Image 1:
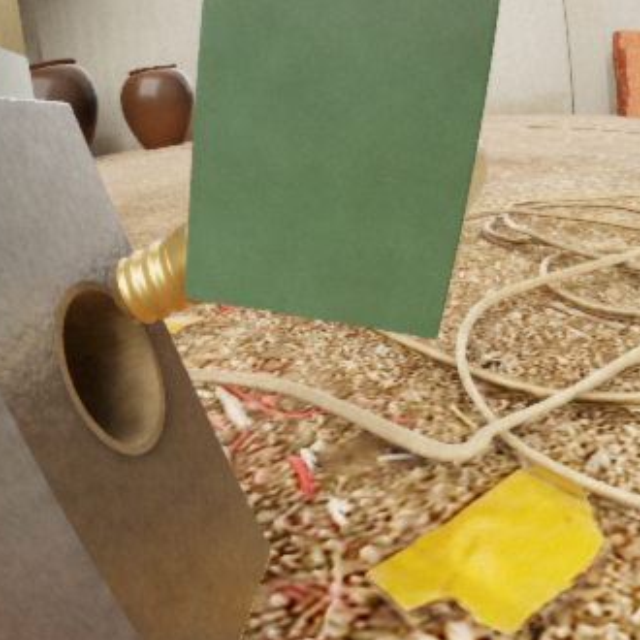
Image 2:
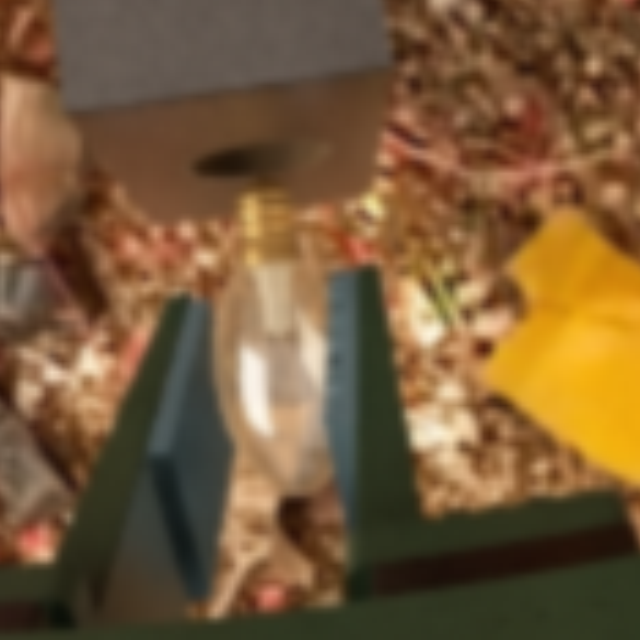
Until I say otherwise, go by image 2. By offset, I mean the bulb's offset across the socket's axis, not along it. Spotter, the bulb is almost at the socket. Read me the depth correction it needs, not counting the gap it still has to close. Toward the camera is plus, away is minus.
-8.0 mm
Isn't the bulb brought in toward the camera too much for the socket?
Yes
